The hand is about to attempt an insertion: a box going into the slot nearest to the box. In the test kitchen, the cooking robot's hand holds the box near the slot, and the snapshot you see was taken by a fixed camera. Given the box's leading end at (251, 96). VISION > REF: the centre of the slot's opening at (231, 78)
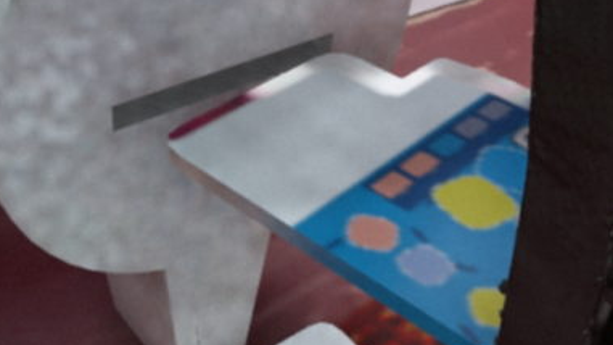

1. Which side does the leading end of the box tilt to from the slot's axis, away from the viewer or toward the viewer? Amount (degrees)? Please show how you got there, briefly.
If it were straight, the box would be seen about 51° from end-on
It's seen about 55° from end-on
Its tail end leans 55 - 51 = 4° away from the viewer, so its leading end points toward the viewer
=> Toward, 4°
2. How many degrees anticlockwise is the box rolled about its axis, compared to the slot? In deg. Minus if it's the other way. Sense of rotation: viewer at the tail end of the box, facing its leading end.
-1
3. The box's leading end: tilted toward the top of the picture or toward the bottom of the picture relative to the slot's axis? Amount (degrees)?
Down, 10°
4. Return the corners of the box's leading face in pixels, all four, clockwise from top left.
(161, 134), (327, 50), (326, 64), (162, 150)
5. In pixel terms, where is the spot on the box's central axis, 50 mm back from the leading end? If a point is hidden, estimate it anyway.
(502, 235)
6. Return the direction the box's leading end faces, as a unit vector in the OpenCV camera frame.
[-0.76, -0.48, 0.43]
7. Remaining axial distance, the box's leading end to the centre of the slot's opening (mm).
6.3 mm
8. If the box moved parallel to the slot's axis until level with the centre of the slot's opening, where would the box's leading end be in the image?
(230, 77)
